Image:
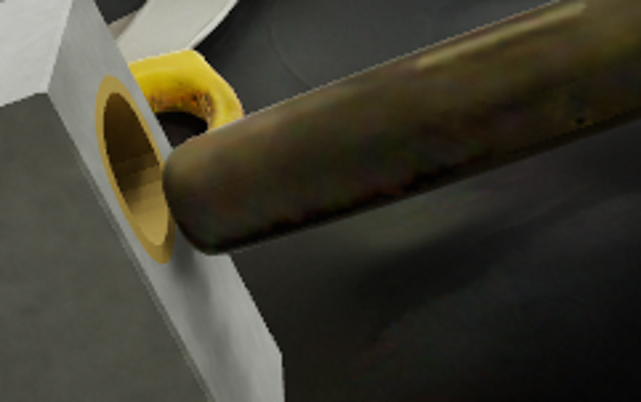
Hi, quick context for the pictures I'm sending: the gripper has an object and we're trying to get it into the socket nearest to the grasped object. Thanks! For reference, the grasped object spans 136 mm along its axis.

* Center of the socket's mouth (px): (136, 165)
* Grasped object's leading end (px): (178, 206)
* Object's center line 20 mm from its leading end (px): (367, 139)
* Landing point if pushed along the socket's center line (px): (161, 211)
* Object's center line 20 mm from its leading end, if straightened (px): (372, 146)

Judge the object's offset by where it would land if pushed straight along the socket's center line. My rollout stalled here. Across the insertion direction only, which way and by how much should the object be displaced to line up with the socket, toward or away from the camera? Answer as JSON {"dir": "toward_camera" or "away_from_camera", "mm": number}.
{"dir": "toward_camera", "mm": 3.0}

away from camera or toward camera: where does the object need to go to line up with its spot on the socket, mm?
toward camera, 3.0 mm

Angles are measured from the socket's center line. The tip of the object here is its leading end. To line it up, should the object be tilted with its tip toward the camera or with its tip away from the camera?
Tilt it 3° with its tip toward the camera.

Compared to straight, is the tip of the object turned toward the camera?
No

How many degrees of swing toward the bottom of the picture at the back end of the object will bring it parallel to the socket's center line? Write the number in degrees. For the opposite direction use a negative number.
2

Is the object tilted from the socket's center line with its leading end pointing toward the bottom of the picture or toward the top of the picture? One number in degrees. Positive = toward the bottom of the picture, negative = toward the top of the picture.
2
